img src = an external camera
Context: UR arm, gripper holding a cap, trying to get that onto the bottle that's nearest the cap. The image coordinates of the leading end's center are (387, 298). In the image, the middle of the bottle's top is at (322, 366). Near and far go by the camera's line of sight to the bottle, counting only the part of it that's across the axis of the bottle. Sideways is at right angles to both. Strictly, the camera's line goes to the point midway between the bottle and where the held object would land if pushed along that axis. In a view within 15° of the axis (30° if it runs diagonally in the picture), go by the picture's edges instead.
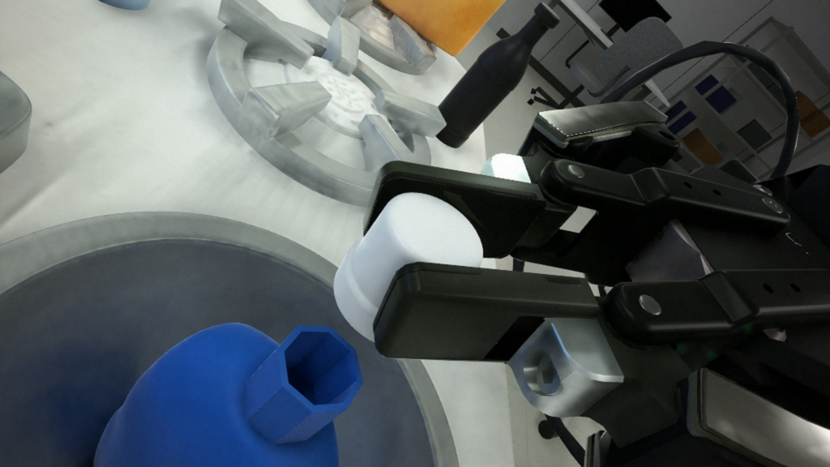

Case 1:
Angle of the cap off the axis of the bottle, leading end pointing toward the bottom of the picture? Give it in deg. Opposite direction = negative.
9
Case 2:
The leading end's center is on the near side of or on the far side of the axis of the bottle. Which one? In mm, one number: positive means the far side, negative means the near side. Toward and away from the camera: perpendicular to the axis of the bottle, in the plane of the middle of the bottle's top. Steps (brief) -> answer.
Leading end at (387, 298), bottle at (322, 366)
Gap along the axis ≈ 13.1 mm
Pushed straight on, it lands at (356, 326)
Its miss has a component of 51.9 px to the far side
Scale that way ≈ 3.54 px/mm
Offset = 51.9 / 3.54 = 14.7 mm
Answer: 14.7
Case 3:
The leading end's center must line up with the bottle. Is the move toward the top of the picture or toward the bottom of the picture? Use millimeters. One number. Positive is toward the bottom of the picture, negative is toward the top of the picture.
1.5
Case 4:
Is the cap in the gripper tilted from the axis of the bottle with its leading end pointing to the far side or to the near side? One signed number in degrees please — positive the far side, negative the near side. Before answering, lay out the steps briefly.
If it were straight, the cap would be seen about 48° from end-on
It's seen about 44° from end-on
Its back end leans 48 - 44 = 4° to the near side, so its leading end points to the far side
Answer: 4
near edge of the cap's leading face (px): (353, 329)
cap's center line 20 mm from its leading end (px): (430, 239)
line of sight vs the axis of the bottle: 37°
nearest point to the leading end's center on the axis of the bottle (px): (354, 337)
